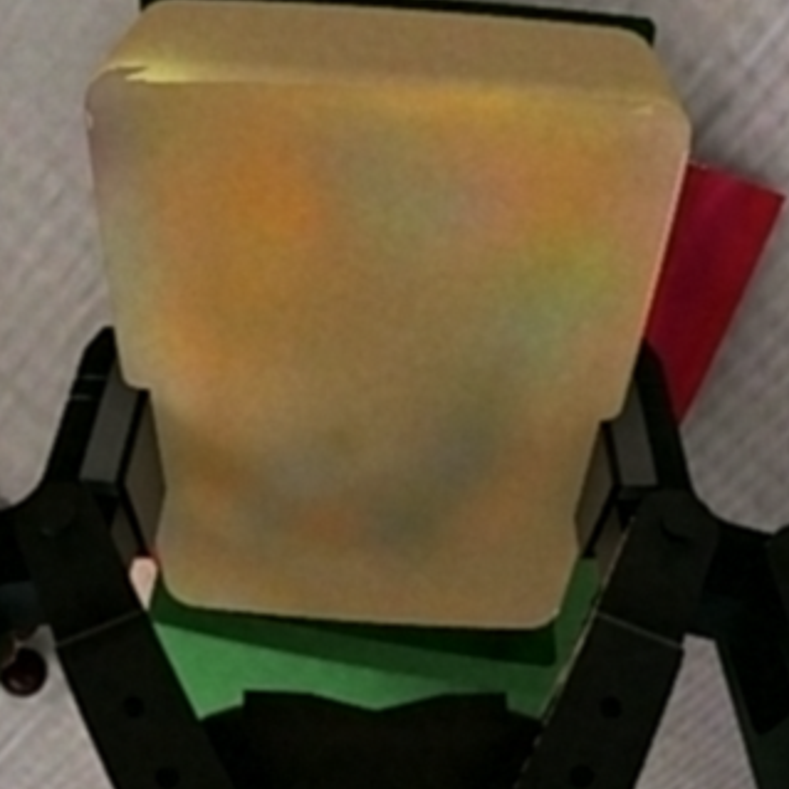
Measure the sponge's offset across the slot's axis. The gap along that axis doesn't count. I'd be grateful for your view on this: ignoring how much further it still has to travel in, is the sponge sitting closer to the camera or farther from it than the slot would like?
closer
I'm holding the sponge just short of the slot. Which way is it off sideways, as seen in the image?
Left.
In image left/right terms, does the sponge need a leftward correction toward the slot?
No
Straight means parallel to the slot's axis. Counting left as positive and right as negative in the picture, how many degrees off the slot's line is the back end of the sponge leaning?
13°
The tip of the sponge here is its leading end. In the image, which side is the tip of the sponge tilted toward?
Right
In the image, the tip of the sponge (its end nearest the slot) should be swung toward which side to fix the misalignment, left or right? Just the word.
left
